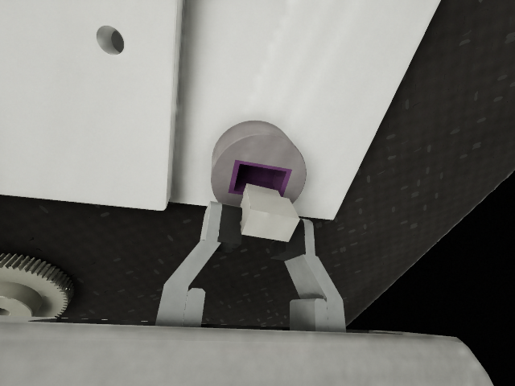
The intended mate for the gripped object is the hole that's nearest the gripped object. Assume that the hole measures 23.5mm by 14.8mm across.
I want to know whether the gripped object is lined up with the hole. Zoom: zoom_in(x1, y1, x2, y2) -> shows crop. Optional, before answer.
zoom_in(200, 120, 320, 240)
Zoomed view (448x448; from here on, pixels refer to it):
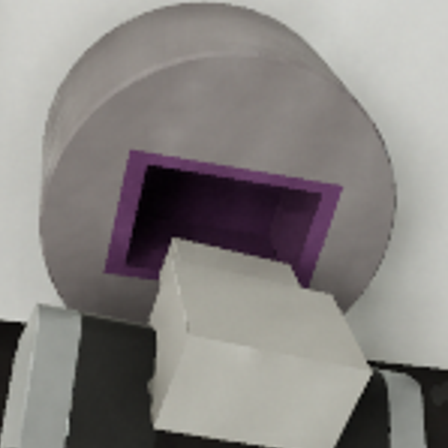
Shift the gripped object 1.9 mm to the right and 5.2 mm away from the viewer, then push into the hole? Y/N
No. That move goes the wrong way. Roll the gripped object 5° anticlockwise, as seen from its rear end. Shift the gripped object 1.9 mm to the right and 5.2 mm toward the viewer. Then slide it straight in.
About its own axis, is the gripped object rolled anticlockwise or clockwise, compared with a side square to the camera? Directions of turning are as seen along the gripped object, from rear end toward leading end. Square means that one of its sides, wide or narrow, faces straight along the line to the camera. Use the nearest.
Clockwise
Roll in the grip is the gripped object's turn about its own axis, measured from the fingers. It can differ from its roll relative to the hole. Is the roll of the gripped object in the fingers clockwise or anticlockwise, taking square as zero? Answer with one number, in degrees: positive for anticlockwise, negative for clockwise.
-1
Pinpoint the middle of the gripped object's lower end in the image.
[222, 277]
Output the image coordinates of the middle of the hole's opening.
[222, 229]
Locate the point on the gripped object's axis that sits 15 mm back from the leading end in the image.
[244, 342]
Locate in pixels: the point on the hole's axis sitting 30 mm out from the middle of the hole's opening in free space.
[268, 367]
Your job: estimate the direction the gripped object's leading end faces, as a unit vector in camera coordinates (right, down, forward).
[-0.16, -0.50, 0.85]
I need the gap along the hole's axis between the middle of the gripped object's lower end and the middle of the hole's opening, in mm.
3.0
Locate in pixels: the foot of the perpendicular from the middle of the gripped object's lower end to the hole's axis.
[226, 240]
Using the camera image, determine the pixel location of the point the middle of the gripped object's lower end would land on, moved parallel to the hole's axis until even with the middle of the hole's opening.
[219, 265]
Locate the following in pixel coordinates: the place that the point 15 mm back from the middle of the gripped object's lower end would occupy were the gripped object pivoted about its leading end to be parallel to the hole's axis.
[243, 343]
